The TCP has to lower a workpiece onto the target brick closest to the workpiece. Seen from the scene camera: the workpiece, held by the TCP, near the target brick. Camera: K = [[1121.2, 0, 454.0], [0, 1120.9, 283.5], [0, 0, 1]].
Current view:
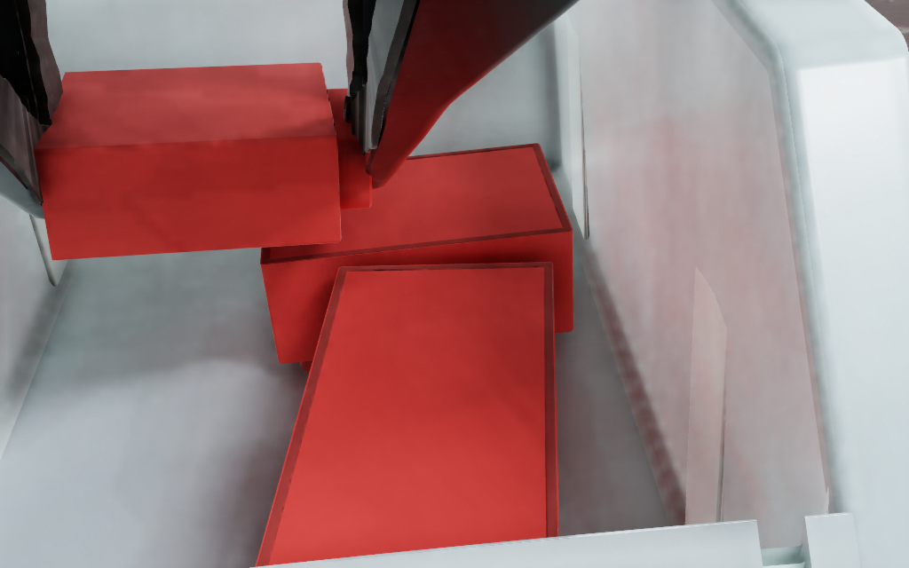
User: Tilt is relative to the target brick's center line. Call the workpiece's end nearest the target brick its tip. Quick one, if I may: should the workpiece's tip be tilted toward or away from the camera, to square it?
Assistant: Away
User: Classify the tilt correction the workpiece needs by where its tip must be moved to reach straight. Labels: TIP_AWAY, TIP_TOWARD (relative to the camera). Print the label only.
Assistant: TIP_AWAY
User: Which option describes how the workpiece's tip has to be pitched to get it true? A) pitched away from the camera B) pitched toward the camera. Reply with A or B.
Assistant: A
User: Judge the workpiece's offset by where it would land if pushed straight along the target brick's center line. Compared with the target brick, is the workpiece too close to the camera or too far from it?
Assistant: Too close
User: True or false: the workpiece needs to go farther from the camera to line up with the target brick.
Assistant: True
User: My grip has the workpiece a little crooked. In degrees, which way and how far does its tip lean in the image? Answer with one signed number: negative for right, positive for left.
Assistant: 5°
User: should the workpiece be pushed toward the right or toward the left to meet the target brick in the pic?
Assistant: toward the right
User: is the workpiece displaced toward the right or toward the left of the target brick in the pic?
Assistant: toward the left
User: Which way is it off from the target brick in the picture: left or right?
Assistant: Left
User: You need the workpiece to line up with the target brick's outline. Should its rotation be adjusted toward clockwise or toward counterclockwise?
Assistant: It should be adjusted toward clockwise.
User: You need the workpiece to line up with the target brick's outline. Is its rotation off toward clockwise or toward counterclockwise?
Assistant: It's off toward counterclockwise.
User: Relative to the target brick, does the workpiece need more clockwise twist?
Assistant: Yes.
